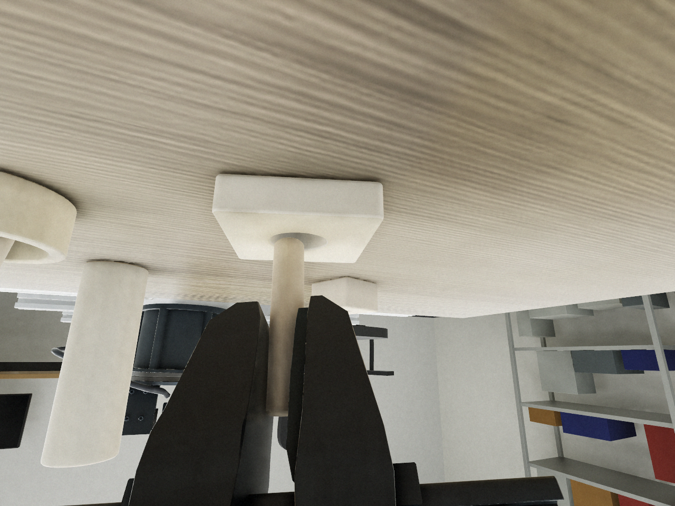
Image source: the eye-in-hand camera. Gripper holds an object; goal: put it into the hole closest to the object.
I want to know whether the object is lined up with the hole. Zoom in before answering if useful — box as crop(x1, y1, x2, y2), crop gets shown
crop(200, 210, 350, 360)
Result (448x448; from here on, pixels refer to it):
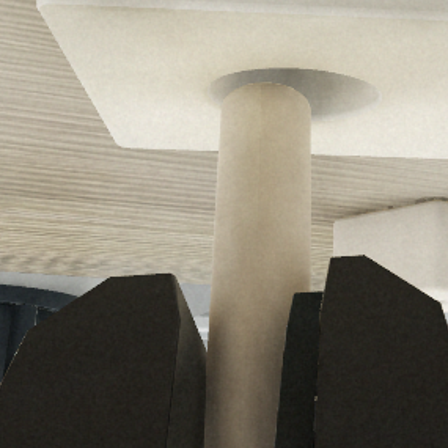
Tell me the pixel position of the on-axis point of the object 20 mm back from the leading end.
[261, 288]
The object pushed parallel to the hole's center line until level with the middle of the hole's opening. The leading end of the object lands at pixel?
[267, 89]
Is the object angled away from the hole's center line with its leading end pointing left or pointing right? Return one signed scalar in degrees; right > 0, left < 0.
-1
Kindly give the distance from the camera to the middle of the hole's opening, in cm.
10.9 cm
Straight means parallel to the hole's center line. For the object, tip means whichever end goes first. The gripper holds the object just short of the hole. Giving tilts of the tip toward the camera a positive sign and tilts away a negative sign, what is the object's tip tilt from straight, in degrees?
-17°
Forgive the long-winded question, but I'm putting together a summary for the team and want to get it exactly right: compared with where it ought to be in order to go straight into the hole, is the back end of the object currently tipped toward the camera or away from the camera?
Toward
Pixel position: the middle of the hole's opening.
[295, 98]
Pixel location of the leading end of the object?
[266, 104]
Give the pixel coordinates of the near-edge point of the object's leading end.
[266, 78]
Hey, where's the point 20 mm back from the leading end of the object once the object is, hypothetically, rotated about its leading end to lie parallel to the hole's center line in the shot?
[256, 305]
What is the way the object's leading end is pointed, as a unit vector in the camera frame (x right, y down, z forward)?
[-0.05, -0.84, 0.54]
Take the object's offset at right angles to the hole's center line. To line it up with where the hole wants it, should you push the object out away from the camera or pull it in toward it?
Push out
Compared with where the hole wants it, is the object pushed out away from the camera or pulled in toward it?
Pulled in
